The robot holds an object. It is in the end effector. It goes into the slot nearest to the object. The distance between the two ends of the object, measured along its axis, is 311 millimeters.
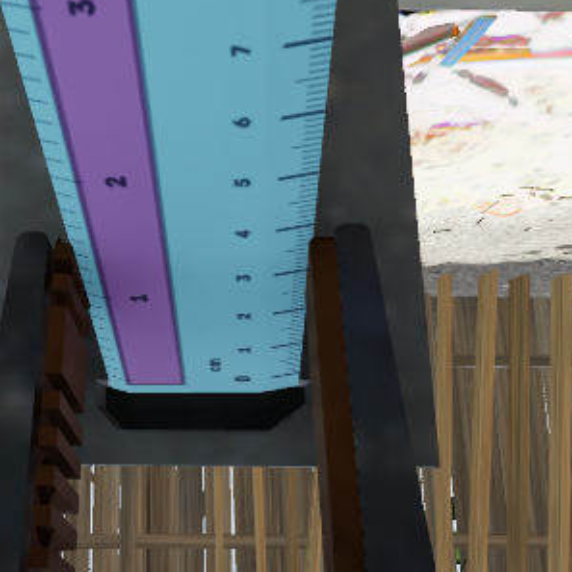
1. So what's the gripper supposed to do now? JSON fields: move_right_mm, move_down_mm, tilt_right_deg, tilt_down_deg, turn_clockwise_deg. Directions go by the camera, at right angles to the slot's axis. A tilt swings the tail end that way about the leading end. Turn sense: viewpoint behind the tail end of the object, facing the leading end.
{"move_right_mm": -0.1, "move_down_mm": 2.5, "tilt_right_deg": 1, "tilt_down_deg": 20, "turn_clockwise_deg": 0}
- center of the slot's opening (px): (203, 405)
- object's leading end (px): (203, 387)
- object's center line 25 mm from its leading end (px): (196, 310)
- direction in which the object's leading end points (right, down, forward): [0.10, 0.61, 0.78]

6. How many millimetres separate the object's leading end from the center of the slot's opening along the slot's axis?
Unclear when looking along the axis: probably 0 to 9 mm. A side view would settle it.
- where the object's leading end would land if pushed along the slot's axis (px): (204, 389)
